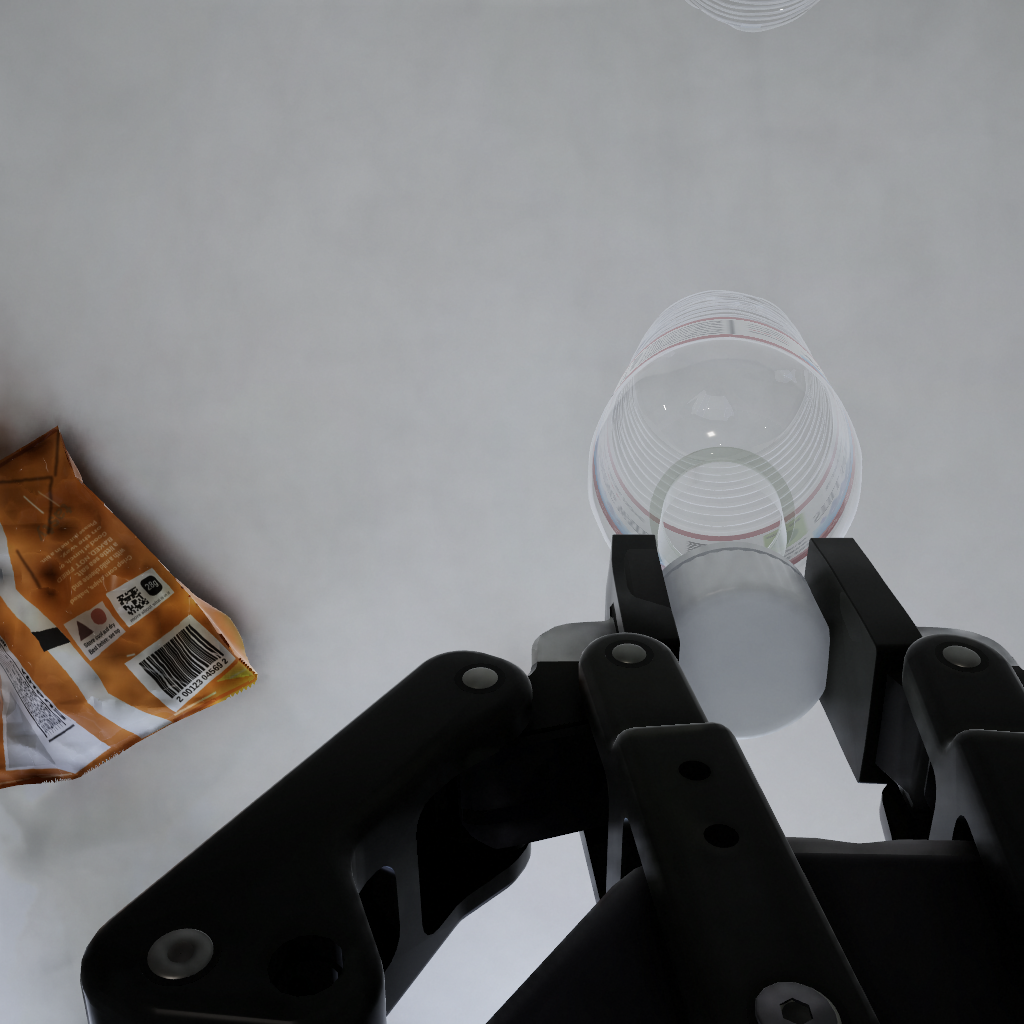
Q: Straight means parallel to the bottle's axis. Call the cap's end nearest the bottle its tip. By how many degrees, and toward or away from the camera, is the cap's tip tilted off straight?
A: 5 degrees, toward the camera.
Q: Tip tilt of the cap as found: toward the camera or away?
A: As found, the tip is tilted 5° toward the camera.
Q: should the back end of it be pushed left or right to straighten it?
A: left
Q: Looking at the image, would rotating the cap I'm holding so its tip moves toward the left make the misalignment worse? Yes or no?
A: Yes
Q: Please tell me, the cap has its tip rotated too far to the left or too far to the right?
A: Too far to the left.
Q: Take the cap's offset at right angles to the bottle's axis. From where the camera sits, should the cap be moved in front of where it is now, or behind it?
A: in front
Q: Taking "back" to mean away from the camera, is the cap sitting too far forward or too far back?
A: too far back
